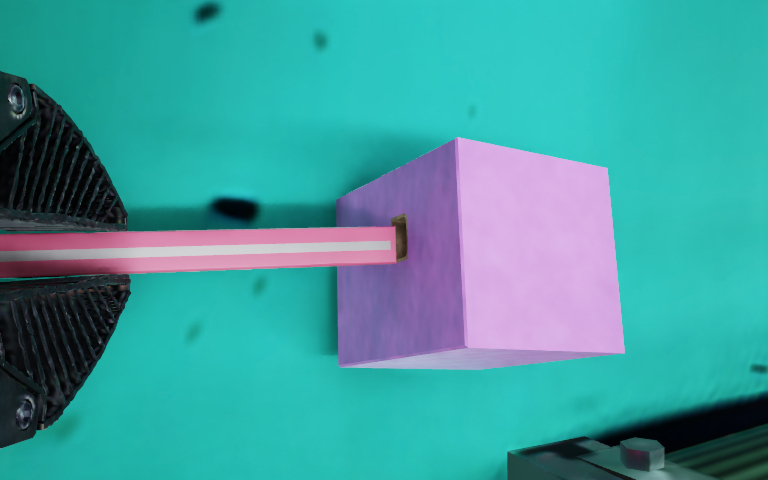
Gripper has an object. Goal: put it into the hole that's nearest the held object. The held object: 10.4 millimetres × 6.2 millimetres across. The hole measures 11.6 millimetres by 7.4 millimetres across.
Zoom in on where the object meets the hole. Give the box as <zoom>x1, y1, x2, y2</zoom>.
<zoom>270, 190, 440, 360</zoom>
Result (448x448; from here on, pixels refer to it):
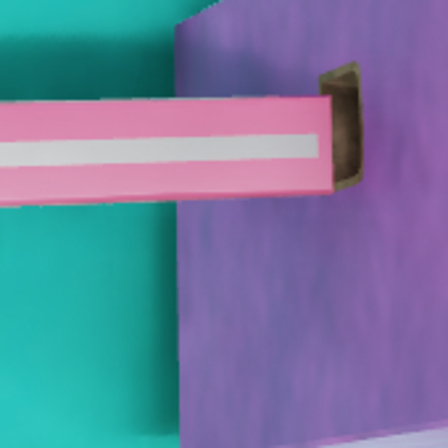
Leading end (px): [324, 145]
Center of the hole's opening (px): [341, 127]
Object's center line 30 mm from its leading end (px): [46, 153]
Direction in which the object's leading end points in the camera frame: [0.93, -0.03, 0.36]
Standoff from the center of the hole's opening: 5 mm
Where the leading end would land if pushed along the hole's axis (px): [362, 149]
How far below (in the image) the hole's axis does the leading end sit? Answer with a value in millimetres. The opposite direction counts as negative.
2
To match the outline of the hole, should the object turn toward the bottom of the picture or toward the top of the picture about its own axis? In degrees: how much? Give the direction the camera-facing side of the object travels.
Up, 11°
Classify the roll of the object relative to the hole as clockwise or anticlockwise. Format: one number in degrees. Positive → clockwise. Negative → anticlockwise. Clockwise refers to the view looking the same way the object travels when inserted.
11
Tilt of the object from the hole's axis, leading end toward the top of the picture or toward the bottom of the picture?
Up
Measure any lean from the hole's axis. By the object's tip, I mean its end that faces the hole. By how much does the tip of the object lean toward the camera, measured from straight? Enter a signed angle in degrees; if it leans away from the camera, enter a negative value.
10°
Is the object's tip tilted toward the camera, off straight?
Yes.
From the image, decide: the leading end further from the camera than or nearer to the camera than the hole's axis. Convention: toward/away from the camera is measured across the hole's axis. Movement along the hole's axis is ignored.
Nearer
